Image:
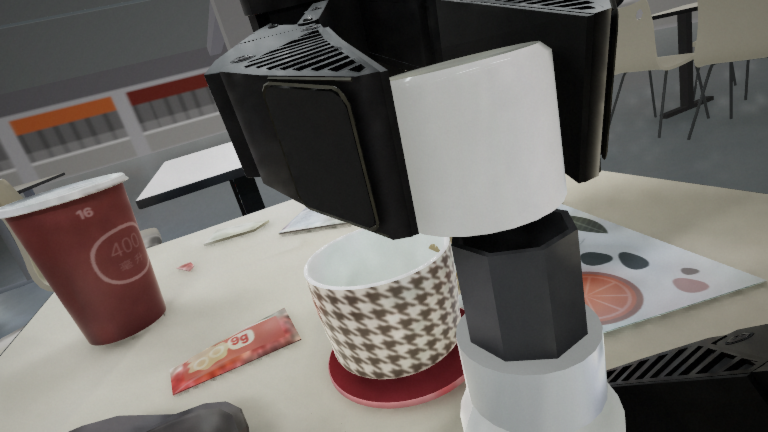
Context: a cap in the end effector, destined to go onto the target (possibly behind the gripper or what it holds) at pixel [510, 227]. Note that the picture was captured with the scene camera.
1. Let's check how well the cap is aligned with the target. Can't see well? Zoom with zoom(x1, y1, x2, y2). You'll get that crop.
zoom(280, 10, 670, 400)
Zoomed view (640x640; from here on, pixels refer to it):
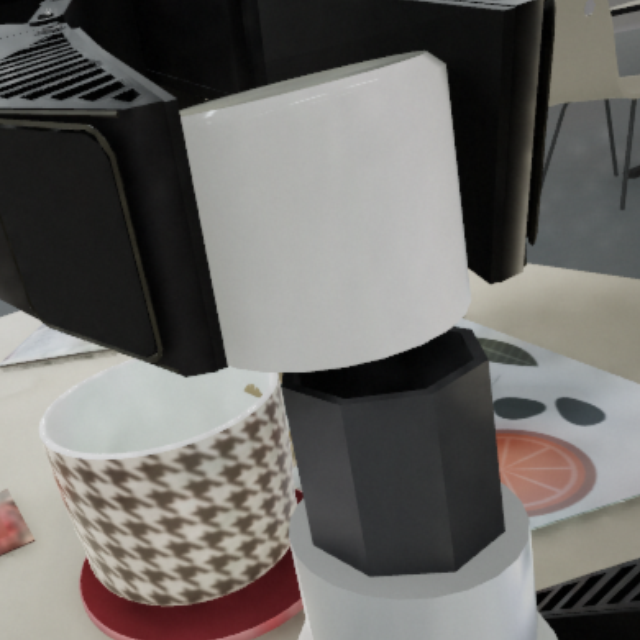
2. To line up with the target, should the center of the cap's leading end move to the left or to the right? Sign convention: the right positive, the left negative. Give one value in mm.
4.7
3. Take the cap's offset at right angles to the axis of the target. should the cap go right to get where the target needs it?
yes
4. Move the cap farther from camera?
Yes
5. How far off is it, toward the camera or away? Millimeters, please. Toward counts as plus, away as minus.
+3.7 mm
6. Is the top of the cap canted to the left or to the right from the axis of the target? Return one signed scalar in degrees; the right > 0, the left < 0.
0
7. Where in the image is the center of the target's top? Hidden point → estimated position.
[377, 357]
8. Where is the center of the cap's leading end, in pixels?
[329, 314]
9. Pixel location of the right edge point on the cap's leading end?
[468, 290]
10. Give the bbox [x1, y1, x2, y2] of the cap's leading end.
[201, 269, 471, 372]
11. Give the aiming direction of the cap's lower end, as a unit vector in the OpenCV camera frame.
[0.24, 0.91, 0.33]
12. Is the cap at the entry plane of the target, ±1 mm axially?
No
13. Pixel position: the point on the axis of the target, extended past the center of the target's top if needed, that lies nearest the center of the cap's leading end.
[368, 297]
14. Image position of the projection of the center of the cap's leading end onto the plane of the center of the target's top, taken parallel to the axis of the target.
[339, 375]
